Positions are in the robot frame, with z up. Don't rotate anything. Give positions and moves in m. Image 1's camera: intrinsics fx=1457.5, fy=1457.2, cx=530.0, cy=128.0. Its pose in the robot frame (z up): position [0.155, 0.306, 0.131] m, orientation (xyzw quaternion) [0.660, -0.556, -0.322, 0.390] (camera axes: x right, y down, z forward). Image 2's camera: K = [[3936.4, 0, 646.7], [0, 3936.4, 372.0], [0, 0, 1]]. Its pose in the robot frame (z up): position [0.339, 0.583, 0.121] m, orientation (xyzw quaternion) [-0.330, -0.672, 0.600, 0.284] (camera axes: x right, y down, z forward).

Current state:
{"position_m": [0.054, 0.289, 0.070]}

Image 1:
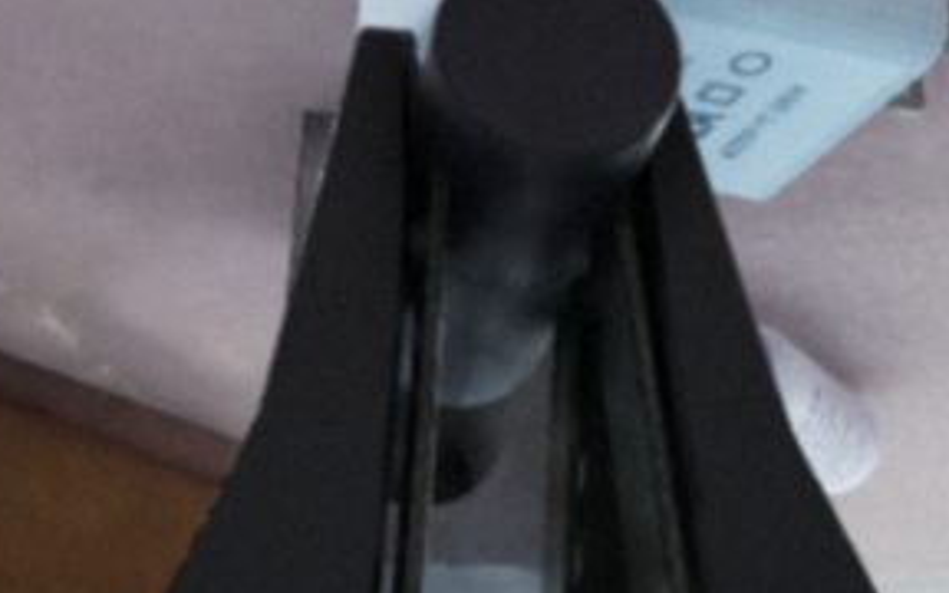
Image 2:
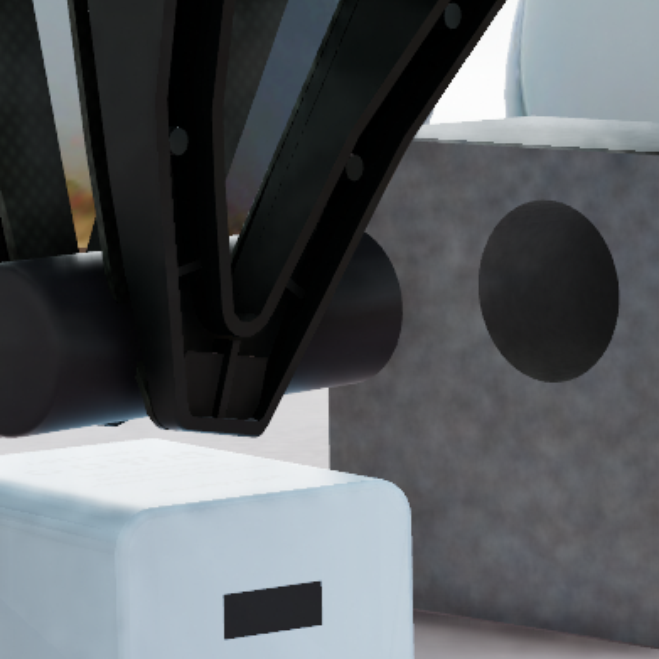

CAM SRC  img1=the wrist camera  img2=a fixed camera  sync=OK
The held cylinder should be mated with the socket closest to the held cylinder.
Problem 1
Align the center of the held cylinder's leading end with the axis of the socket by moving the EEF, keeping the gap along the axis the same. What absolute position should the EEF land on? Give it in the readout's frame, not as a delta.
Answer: [0.054, 0.289, 0.068]
